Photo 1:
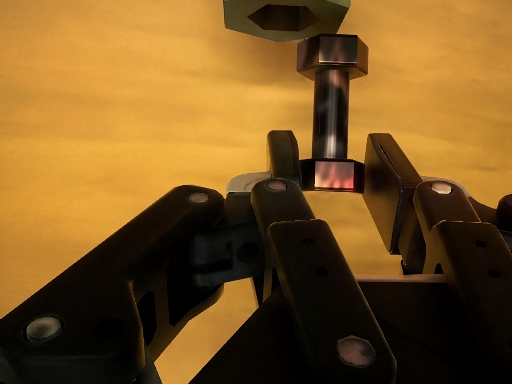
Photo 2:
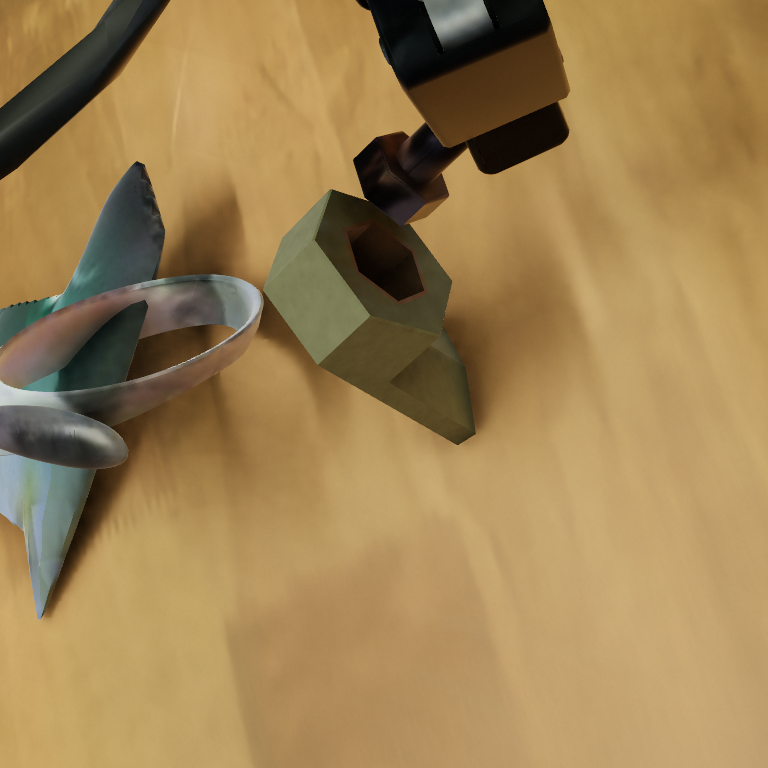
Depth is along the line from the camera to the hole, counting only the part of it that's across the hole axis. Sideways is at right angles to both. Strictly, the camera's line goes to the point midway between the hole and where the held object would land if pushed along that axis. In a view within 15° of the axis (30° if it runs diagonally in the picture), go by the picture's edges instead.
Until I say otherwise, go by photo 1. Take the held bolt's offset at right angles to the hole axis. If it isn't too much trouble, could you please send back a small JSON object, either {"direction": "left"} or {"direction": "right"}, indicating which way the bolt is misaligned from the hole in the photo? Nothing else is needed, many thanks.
{"direction": "right"}
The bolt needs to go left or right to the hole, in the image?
Left
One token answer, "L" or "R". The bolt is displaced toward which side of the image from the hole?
R
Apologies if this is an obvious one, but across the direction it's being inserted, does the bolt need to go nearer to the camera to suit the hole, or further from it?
nearer
